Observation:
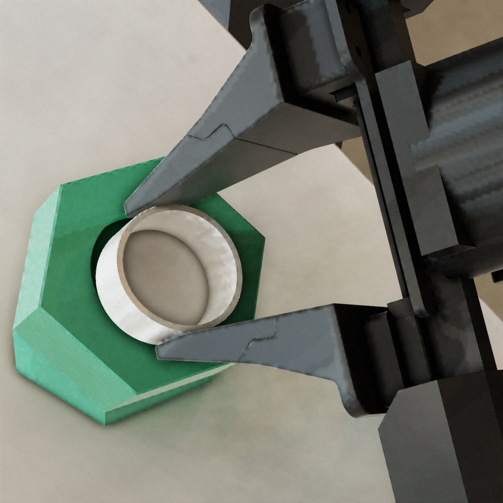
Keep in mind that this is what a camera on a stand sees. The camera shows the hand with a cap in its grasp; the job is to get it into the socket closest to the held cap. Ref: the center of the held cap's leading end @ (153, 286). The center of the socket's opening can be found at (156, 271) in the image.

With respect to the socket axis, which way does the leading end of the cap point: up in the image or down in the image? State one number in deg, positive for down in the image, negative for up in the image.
3

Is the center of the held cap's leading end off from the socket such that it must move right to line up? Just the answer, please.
yes

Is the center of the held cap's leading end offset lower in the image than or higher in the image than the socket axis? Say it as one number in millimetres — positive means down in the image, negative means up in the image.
6

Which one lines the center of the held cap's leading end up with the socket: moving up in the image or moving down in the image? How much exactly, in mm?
6 mm up

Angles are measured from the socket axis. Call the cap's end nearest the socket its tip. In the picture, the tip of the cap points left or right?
left

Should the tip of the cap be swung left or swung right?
It should be swung right.

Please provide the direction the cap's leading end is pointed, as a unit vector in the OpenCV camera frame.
[-0.46, 0.29, 0.84]

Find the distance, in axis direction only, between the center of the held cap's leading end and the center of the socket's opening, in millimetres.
5

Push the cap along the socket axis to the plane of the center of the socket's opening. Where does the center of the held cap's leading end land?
(148, 290)
